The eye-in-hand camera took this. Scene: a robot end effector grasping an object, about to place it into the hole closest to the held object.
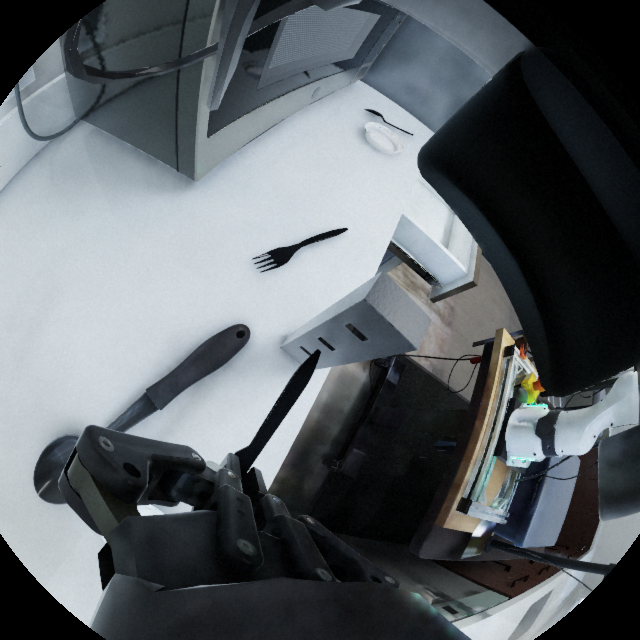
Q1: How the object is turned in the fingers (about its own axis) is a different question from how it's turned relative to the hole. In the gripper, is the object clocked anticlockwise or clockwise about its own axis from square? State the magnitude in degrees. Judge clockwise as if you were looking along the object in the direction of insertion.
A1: Can't tell exactly from this view: somewhere between 43 degrees clockwise and 7 degrees clockwise. I'd look again from closer, or from another side.
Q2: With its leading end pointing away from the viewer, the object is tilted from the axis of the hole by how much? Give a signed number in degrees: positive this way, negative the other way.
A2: 12
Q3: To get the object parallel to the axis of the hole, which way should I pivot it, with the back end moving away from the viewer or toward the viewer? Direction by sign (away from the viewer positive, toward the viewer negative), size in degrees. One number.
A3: 12
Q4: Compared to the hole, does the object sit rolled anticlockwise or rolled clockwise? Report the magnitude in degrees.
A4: Hard to tell from this view: probably between 44 degrees clockwise and 8 degrees clockwise. I'd look again from closer, or from another side.
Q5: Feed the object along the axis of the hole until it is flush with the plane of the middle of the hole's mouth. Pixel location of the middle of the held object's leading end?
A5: (322, 345)
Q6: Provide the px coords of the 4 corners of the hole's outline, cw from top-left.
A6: (316, 338), (320, 336), (336, 349), (331, 351)
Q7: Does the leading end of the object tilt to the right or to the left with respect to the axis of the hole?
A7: Left
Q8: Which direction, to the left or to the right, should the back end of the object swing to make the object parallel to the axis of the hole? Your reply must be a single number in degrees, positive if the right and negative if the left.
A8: -3
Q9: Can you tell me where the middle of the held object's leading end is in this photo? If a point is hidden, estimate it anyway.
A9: (319, 350)
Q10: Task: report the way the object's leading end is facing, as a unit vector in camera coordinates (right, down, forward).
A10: [0.46, -0.66, 0.59]
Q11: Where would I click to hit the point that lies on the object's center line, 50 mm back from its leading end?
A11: (285, 403)
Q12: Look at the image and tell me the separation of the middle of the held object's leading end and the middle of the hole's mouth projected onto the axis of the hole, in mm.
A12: 5.1 mm
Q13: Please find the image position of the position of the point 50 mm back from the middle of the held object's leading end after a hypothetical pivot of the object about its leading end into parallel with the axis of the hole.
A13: (280, 403)
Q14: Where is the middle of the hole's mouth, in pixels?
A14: (326, 344)
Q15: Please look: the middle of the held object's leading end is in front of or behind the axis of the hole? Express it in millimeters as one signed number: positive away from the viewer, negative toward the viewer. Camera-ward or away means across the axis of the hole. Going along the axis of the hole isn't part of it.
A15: 7.1
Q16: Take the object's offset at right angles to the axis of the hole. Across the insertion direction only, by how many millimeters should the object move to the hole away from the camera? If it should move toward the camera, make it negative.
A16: -7.1 mm
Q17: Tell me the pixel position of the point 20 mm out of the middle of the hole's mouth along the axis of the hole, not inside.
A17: (311, 364)
